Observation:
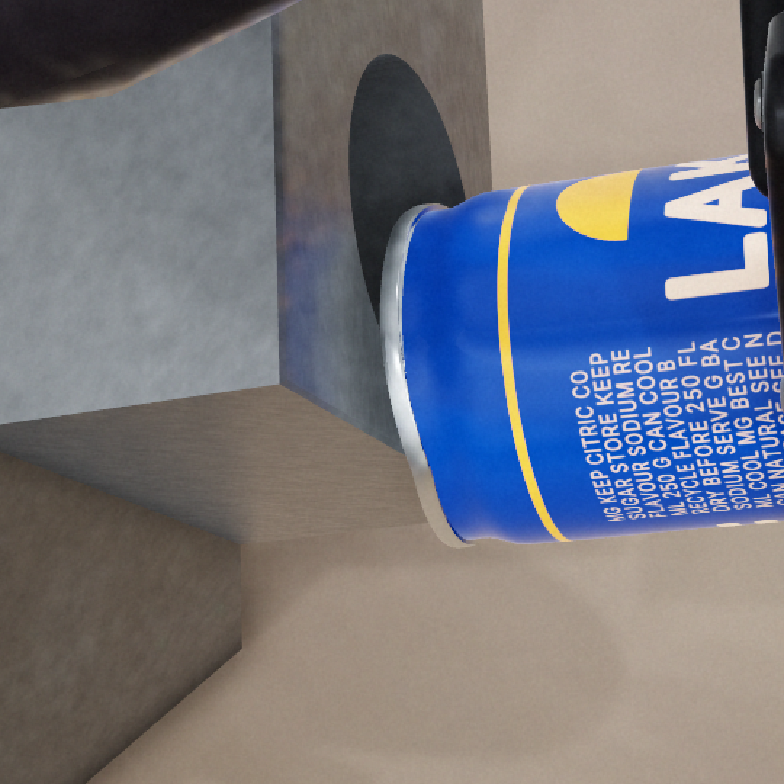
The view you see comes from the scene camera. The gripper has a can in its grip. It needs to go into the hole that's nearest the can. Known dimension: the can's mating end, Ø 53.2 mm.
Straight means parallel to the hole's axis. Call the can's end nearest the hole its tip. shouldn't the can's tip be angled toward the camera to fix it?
no

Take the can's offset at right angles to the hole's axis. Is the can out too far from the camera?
No

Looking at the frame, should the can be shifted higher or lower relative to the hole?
Higher

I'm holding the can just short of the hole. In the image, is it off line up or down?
down

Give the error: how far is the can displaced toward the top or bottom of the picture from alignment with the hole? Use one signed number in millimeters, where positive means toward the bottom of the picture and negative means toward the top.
+23.0 mm
